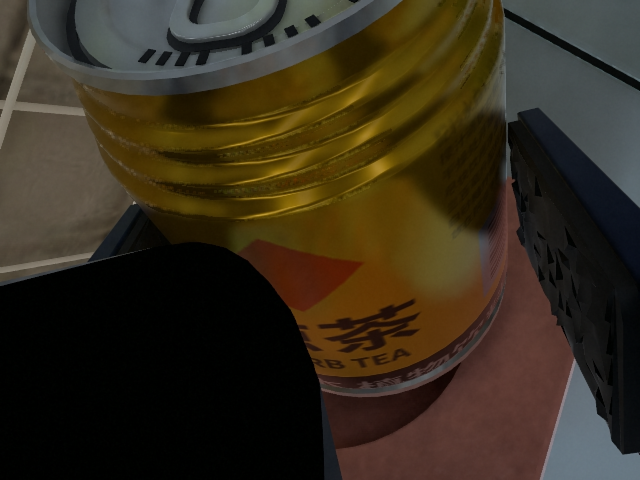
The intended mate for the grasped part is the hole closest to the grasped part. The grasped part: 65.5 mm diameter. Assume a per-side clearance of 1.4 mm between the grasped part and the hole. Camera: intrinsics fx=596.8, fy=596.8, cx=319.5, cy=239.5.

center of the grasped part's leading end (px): (370, 269)
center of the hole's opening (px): (333, 313)
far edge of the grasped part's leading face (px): (329, 180)
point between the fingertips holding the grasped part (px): (339, 223)
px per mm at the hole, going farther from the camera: 3.4
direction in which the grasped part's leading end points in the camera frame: [0.26, 0.54, 0.80]
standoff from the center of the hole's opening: 6 mm
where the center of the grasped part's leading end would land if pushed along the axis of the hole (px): (374, 282)
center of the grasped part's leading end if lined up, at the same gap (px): (327, 300)

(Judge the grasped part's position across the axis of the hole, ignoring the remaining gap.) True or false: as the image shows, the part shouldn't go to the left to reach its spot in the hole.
False

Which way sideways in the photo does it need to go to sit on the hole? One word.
left

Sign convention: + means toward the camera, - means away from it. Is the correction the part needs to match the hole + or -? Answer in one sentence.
The correction is +.

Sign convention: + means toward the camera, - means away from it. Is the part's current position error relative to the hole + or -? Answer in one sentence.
The error is -.

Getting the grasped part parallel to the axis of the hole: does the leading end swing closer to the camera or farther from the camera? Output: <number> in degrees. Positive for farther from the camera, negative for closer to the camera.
-2

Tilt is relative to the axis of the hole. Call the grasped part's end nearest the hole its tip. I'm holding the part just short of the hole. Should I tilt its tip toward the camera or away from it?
Toward the camera.

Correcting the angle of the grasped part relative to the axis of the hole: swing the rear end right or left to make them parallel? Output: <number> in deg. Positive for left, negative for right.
-1
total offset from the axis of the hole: 13 mm
